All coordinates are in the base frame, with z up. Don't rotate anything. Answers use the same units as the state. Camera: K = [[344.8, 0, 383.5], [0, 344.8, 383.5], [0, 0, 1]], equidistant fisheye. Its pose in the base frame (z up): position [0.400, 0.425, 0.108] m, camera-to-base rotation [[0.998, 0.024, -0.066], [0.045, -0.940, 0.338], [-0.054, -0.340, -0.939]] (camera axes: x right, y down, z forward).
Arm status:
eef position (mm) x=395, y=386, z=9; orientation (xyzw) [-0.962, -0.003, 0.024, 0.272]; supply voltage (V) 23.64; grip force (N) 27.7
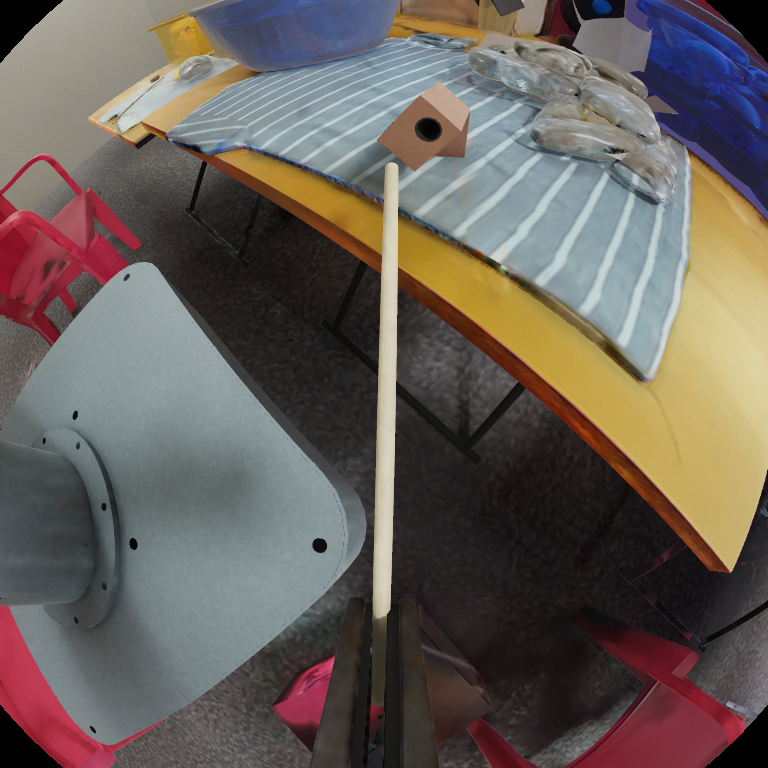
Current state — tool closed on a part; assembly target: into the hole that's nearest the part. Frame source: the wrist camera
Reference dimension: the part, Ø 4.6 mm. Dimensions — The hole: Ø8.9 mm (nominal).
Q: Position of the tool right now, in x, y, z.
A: x=395, y=386, z=9

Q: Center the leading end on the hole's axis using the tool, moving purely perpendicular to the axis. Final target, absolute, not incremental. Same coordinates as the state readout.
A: x=404, y=386, z=18
